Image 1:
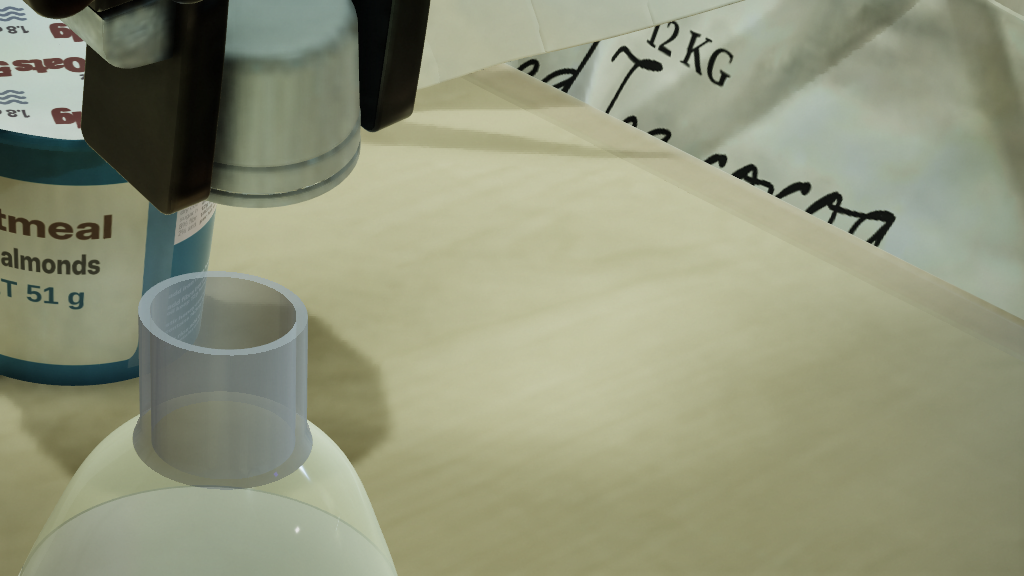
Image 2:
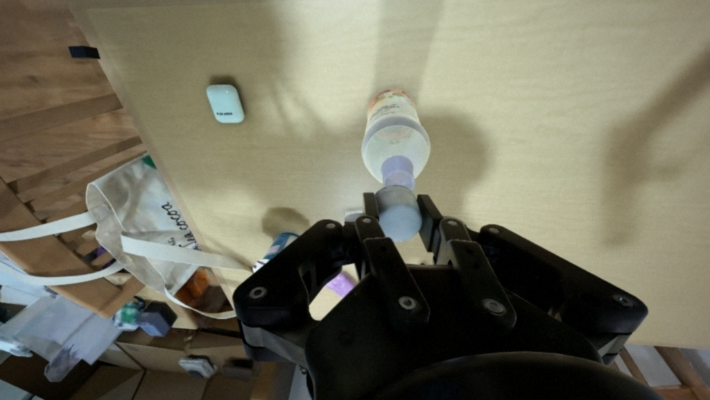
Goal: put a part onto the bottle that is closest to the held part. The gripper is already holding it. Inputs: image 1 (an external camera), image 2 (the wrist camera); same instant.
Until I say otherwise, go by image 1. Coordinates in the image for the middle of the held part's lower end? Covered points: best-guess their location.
[253, 147]
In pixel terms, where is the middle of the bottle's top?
[222, 311]
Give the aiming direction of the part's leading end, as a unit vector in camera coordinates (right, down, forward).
[-0.08, 0.80, 0.59]
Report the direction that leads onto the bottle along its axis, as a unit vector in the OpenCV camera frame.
[-0.08, 0.87, 0.49]
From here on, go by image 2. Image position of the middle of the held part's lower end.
[393, 203]
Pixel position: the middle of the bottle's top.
[398, 184]
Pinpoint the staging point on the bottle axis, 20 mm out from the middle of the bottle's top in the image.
[400, 198]
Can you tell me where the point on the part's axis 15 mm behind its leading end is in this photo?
[396, 215]
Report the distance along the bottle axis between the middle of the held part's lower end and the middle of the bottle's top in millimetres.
25.2 mm
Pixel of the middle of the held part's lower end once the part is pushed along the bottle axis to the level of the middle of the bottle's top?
[392, 185]
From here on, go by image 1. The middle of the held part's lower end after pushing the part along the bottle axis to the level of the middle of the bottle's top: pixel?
[246, 298]
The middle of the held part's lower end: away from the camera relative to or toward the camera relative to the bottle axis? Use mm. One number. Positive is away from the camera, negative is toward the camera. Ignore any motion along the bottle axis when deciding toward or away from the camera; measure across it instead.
4.2
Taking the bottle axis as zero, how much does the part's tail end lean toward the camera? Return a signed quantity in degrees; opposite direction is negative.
7
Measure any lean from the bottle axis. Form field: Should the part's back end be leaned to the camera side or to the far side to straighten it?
The back end should be leaned 7° to the far side.
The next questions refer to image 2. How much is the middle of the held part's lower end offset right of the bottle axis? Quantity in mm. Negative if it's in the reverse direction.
-5.3
